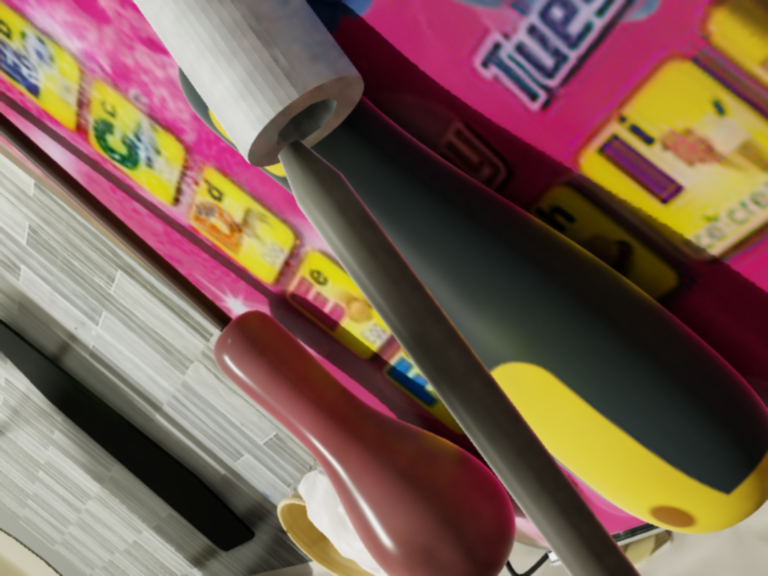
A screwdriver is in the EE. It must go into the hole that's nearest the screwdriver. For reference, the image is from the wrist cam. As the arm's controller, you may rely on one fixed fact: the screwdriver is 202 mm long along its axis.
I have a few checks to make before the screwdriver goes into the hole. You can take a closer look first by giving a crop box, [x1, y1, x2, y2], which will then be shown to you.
[130, 30, 390, 290]
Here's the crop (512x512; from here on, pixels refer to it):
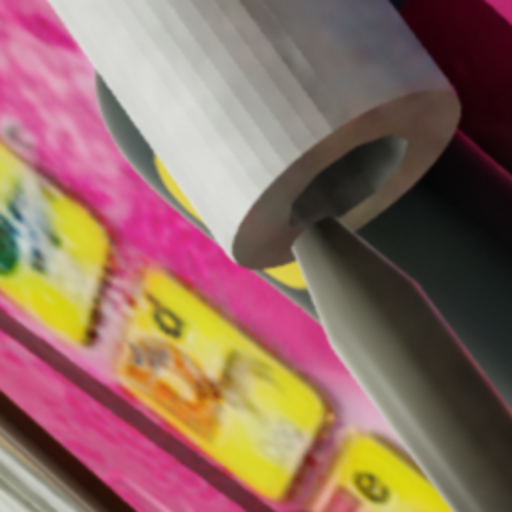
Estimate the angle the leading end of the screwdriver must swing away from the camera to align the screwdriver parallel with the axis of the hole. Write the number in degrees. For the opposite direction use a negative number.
3.6
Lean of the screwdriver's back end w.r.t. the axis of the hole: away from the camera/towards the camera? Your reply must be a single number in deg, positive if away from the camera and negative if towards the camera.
3.6
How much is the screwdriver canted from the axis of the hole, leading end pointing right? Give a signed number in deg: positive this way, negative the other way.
-0.8
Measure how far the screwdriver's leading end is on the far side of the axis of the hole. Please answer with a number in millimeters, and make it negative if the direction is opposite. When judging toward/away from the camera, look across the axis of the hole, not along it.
0.5
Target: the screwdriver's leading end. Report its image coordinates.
(313, 232)
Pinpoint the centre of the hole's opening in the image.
(348, 183)
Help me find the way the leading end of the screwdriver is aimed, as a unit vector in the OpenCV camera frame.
[-0.59, -0.80, 0.07]
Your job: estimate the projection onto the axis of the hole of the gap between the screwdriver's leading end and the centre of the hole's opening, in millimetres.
1.0 mm
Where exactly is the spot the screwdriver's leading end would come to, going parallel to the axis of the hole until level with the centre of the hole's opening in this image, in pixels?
(303, 218)
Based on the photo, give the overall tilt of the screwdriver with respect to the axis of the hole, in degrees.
3.7°
